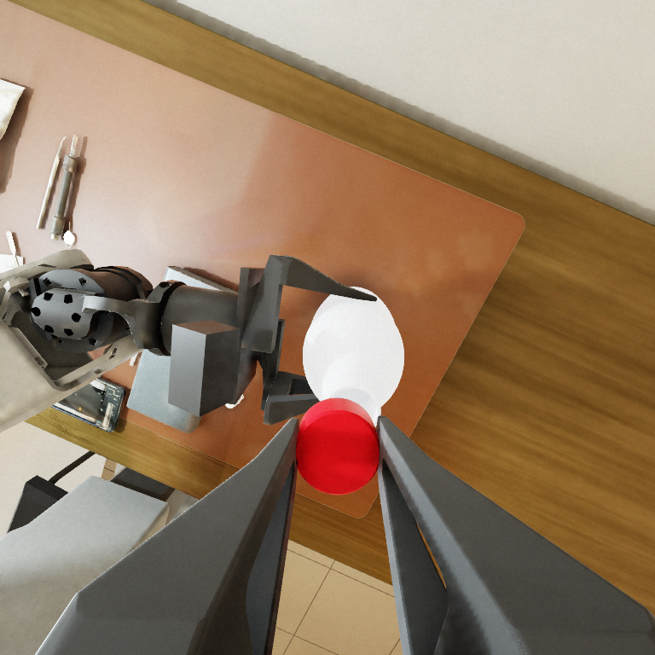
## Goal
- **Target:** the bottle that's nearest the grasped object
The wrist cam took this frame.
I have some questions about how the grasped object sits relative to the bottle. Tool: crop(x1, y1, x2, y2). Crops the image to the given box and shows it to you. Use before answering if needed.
crop(250, 330, 420, 500)
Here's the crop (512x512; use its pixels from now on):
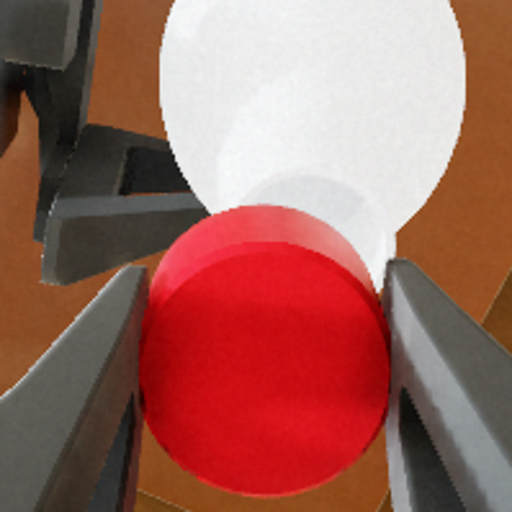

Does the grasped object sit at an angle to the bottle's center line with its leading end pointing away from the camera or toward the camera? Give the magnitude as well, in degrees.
Away, 8.0°

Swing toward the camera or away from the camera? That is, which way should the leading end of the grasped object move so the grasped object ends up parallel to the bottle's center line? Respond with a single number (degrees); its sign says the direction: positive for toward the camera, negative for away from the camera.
8.0

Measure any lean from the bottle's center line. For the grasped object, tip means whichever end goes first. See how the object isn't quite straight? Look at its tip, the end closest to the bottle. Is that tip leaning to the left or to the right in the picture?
Left

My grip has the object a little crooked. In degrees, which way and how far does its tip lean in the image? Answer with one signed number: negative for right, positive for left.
3.9°

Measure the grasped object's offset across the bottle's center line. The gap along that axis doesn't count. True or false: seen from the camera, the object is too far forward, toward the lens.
False

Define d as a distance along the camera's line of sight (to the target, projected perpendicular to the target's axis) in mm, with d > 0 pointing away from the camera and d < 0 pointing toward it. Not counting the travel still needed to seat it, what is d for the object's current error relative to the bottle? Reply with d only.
3.9
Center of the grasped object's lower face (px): (262, 318)
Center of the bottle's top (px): (310, 246)
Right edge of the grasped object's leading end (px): (379, 324)
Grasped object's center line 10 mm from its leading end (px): (264, 352)
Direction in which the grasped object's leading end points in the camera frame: [0.01, -0.05, 1.00]
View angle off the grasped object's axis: 23.1°
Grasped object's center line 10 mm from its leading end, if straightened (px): (258, 363)
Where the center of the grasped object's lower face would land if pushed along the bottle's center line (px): (267, 267)
